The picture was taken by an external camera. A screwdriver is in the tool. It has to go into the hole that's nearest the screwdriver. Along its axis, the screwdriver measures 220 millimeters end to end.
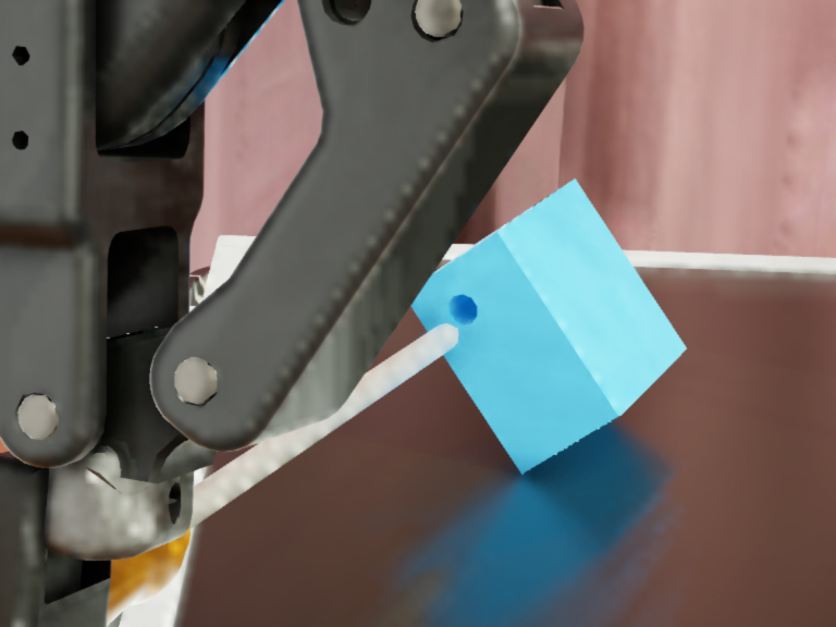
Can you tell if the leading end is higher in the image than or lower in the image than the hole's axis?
lower
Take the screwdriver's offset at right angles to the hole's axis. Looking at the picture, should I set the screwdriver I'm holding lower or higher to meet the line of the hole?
higher
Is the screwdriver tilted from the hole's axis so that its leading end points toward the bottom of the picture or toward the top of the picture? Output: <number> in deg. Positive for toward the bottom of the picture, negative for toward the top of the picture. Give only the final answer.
1
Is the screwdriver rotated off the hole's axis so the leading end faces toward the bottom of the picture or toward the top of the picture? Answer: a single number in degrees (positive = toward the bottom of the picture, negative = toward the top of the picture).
1
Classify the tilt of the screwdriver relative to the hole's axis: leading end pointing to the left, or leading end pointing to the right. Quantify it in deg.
right, 1°
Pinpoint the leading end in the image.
(458, 328)
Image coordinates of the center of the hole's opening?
(462, 310)
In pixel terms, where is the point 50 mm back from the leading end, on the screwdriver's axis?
(351, 399)
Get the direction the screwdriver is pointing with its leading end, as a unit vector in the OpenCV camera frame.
[0.36, -0.23, 0.90]
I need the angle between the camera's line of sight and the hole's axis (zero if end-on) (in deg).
25°
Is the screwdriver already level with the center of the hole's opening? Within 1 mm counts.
yes
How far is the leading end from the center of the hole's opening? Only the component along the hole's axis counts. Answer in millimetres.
0.1 mm
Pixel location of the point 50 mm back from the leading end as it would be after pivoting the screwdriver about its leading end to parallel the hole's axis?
(354, 406)
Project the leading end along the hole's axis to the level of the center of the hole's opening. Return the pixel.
(458, 328)
